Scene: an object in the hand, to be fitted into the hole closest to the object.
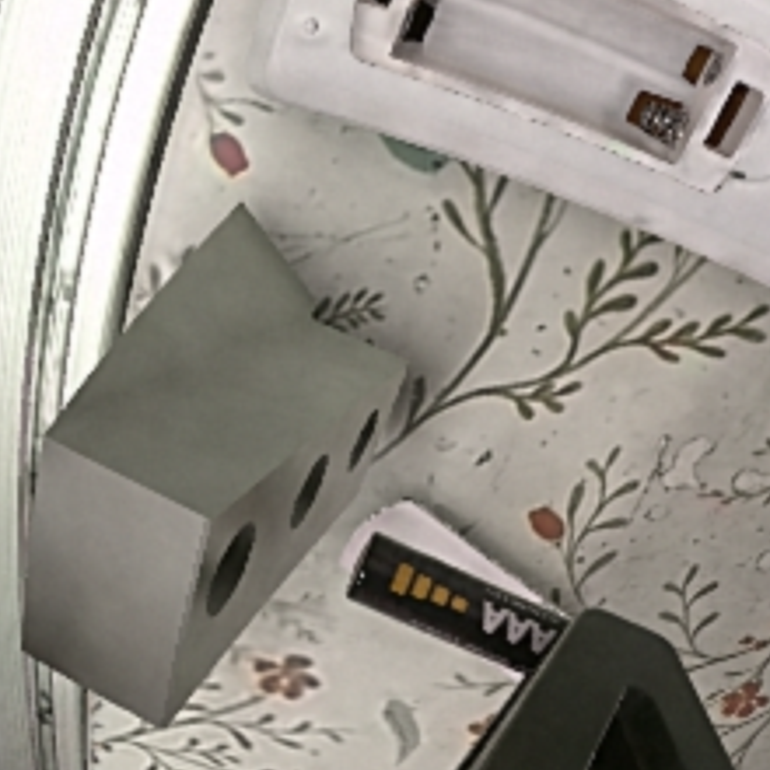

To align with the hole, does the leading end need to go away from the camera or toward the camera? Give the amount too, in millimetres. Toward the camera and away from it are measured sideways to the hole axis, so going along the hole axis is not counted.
Can't tell exactly from this view: probably between 3 mm toward and 7 mm away. I'd look again from closer, or from another side.
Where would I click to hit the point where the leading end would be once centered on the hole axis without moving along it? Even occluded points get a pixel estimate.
(375,522)
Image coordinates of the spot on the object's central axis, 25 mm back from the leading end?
(517,633)
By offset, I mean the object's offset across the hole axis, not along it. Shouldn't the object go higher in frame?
Yes
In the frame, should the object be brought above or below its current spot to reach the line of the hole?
Above
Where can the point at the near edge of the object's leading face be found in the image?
(359,565)
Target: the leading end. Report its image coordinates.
(357,562)
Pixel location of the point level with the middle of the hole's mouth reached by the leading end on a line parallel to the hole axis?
(291,532)
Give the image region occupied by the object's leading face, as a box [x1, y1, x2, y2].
[342, 528, 372, 597]
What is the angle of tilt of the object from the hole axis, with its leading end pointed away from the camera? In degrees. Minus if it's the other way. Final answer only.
-10.7
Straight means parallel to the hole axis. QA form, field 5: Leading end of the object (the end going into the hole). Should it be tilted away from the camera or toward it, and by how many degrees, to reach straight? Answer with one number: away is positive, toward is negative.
10.7°
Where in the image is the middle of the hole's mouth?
(309,492)
